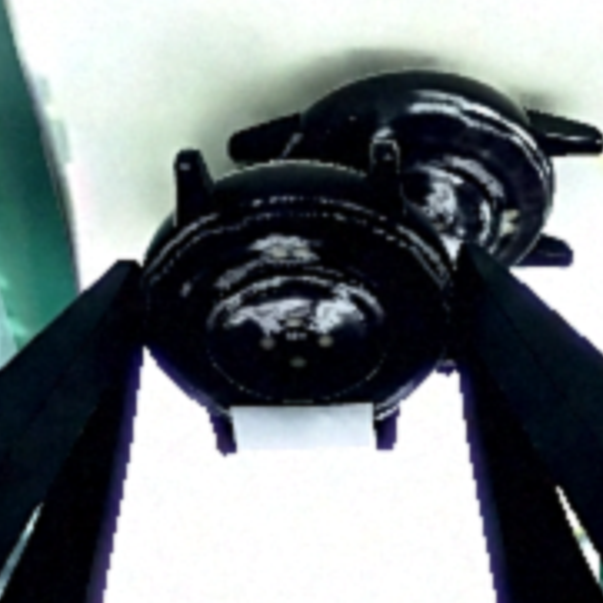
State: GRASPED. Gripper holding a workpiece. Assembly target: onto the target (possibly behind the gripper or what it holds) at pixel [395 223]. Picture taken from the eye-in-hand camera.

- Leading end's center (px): [297, 278]
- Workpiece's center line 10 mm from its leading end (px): [296, 330]
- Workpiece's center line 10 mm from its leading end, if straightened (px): [297, 336]
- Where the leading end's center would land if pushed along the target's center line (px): [296, 246]

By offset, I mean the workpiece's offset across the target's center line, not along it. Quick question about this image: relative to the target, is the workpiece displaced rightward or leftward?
It's displaced leftward.

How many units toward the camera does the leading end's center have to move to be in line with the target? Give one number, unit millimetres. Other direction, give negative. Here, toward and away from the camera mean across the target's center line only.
3.4

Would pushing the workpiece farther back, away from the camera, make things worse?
Yes

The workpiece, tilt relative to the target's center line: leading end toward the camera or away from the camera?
Away

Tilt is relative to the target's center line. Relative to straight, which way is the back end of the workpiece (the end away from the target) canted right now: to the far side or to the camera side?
Camera side
